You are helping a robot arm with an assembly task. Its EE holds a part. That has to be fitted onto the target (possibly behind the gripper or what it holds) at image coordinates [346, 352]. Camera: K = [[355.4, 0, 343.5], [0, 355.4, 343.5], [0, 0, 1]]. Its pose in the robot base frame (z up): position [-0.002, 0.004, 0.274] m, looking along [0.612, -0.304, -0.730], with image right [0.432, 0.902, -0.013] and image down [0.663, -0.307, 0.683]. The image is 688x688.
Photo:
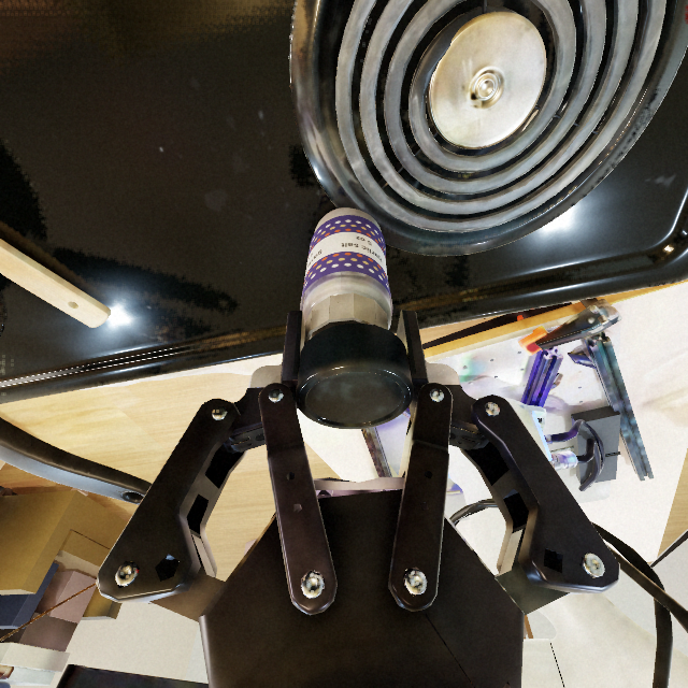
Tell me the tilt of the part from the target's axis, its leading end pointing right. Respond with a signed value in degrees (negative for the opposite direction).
-1
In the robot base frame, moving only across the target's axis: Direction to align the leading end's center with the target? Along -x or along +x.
+x
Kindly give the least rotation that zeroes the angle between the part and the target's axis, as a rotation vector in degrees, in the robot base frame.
[-1, -5, 0]
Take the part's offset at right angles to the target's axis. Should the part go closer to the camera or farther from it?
Farther
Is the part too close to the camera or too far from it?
Too close
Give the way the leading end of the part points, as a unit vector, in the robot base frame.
[-0.08, 0.02, -1.00]
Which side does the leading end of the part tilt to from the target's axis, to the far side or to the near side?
Near side
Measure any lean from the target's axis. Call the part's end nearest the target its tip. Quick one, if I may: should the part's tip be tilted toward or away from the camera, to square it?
Away
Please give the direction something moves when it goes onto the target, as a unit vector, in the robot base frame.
[0.00, 0.00, -1.00]
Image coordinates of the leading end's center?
(354, 359)
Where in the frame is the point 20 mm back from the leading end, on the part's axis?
(355, 399)
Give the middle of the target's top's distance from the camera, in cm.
15.7 cm
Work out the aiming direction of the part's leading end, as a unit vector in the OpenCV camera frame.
[-0.01, -0.74, 0.67]
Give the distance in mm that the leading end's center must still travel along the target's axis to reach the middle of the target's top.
7.9 mm
